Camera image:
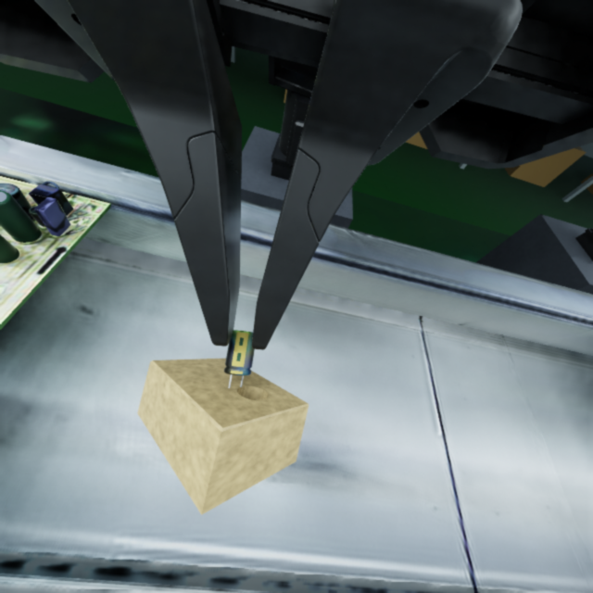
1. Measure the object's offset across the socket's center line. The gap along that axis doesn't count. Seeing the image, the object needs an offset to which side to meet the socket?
The right
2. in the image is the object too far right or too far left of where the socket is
too far left
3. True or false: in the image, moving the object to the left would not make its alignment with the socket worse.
False
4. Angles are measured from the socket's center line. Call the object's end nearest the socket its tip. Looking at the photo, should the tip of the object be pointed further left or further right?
It should be pointed further left.
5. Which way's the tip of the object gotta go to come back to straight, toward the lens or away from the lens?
Away
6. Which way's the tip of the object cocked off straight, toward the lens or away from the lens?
Toward
